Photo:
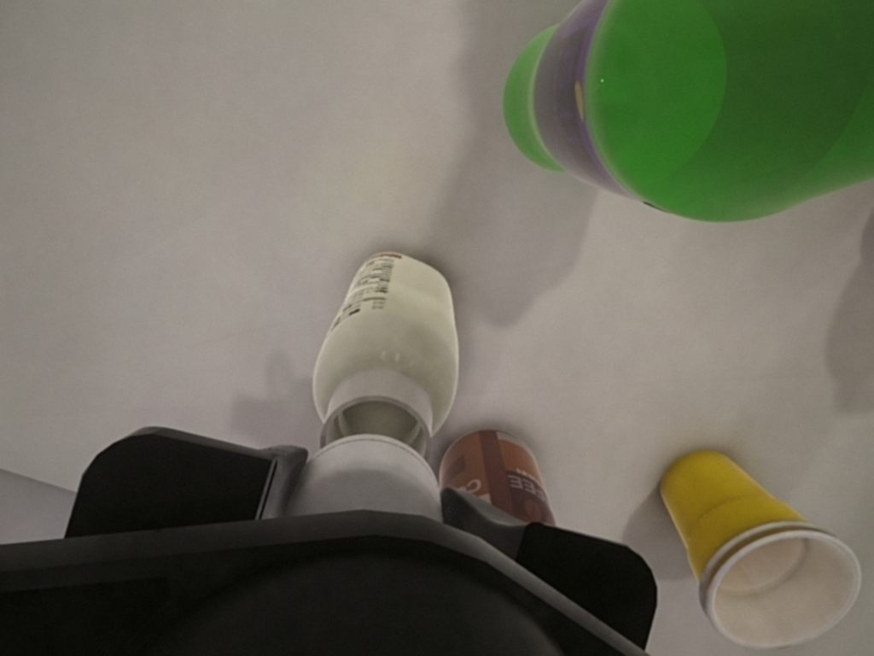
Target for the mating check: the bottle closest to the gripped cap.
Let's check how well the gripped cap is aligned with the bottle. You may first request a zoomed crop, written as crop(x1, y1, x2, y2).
crop(210, 280, 530, 600)
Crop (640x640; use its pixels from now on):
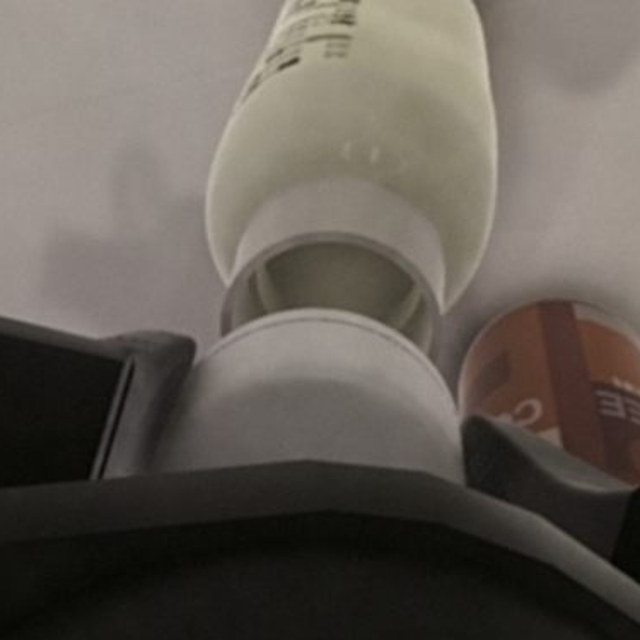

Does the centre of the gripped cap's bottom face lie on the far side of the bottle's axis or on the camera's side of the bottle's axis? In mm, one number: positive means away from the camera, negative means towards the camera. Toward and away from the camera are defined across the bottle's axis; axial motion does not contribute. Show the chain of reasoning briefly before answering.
Leading end at (314, 449), bottle at (331, 330)
Gap along the axis ≈ 21.7 mm
Pushed straight on, it lands at (328, 355)
Its miss has a component of 25.3 px away from the camera
Scale that way ≈ 5.71 px/mm
Offset = 25.3 / 5.71 = 4.4 mm
Answer: 4.4

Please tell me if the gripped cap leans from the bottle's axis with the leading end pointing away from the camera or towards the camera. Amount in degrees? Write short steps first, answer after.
If it were straight, the gripped cap would be seen about 39° from end-on
It's seen about 27° from end-on
Its back end leans 39 - 27 = 12° towards the camera, so its leading end points away from the camera
Answer: Away, 12 degrees

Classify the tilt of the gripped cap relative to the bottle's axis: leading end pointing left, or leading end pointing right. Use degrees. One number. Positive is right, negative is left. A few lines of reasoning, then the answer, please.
Leading end at (314, 449)
10 mm back along its center line: (309, 488)
If it were straight, that would be at (306, 501)
The difference has a component of 1.4 px right
At about 8.11 px/mm, that's 1.4 / 8.11 = 0.2 mm
Its back end leans asin(0.2 / 10) = 1° that way, so its leading end points left
Answer: -1

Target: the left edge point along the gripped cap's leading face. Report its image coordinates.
(166, 431)

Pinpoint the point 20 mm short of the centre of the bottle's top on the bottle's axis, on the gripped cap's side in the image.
(319, 413)

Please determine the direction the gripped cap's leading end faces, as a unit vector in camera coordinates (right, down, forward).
[-0.07, -0.16, 0.98]

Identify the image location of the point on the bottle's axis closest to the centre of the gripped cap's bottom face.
(317, 421)
